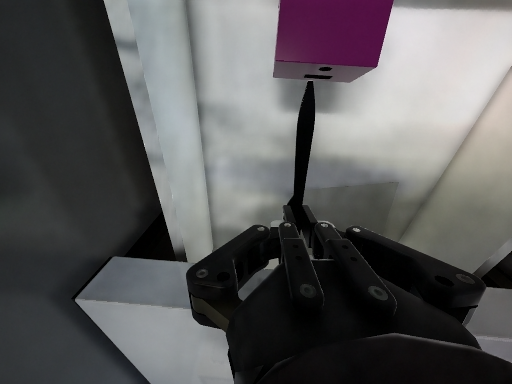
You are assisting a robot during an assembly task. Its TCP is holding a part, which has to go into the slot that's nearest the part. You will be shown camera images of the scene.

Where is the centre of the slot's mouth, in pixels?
(317, 76)
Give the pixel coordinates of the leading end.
(310, 81)
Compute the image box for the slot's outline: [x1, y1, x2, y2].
[303, 74, 332, 79]
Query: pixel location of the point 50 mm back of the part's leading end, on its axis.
(303, 151)
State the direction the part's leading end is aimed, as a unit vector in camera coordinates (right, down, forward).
[0.01, -0.94, -0.34]
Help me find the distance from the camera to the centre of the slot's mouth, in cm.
15.9 cm
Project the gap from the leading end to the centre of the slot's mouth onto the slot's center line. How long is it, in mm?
3.2 mm
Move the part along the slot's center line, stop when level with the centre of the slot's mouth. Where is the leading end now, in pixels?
(311, 76)
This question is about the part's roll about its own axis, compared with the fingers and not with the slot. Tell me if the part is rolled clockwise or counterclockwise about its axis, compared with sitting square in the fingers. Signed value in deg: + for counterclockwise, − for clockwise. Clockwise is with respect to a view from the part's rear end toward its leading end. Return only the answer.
-0.9
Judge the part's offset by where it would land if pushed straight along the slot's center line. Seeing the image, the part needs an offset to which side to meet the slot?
The right
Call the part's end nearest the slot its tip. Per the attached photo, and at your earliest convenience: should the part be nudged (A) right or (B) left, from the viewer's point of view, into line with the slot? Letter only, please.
A
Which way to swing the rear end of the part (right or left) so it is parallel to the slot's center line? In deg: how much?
Left, 3.1°
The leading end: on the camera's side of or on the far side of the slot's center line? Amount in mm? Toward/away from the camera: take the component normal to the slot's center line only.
Can't tell exactly from this view: somewhere between 9.0 mm to the camera's side and 1.0 mm to the far side. A closer look or another angle would help.
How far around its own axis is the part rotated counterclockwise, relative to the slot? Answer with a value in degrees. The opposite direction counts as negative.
-1.6
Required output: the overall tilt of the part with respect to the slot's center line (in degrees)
3.7°
